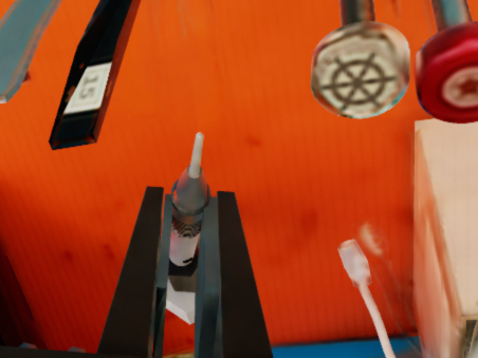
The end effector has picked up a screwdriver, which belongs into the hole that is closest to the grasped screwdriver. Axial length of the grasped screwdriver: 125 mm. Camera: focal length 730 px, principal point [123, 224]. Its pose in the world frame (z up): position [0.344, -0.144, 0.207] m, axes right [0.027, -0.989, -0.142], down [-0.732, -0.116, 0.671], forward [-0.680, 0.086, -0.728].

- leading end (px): [180, 257]
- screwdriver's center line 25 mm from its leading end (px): [183, 243]
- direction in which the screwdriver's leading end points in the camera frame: [0.05, 0.21, 0.98]

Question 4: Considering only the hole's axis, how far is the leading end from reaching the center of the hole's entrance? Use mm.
Can't tell exactly from nearly end-on: about 0 to 14 mm. A side view would help.
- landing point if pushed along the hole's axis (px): [181, 259]

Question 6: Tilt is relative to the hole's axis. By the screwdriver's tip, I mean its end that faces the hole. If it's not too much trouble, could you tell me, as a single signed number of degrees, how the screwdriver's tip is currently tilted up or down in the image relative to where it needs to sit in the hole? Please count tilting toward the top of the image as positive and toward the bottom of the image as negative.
+4°

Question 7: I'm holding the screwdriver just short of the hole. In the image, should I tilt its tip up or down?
Down

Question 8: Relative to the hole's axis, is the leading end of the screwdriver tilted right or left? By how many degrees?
5° left

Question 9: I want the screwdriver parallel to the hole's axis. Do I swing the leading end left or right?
right

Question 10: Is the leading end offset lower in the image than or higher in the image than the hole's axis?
higher

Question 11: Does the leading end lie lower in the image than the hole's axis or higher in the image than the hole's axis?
higher

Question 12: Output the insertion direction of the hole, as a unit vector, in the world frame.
[-0.85, -0.09, -0.53]

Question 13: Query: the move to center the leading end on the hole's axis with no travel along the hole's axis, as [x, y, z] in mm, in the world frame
[-1.4, -3.2, 2.8]
